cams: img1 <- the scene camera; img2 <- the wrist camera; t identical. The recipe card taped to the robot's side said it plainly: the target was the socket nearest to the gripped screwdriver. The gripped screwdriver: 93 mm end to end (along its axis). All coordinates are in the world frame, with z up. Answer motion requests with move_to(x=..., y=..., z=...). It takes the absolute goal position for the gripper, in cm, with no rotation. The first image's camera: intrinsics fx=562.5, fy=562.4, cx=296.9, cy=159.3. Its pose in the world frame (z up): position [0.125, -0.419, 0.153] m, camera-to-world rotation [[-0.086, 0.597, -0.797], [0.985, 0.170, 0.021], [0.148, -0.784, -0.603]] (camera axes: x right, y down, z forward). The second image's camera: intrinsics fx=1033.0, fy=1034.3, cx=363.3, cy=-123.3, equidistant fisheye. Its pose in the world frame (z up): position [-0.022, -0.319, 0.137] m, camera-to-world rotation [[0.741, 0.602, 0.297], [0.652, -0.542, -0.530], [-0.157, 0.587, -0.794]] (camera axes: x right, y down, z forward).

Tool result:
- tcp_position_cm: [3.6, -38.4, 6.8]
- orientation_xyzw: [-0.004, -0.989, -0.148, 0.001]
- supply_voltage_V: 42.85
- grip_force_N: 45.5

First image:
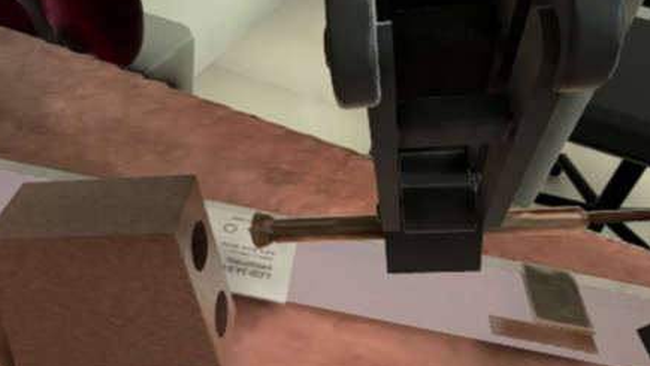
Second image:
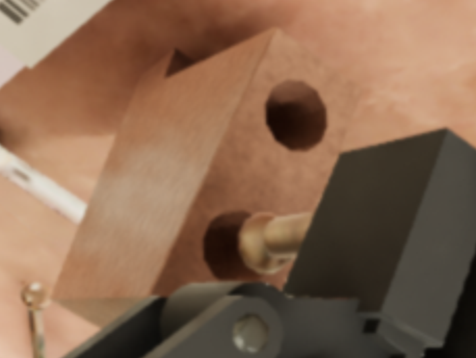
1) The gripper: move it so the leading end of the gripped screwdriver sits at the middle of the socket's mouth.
move_to(x=3.9, y=-39.5, z=6.3)

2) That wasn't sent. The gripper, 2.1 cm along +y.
move_to(x=3.6, y=-36.3, z=6.8)
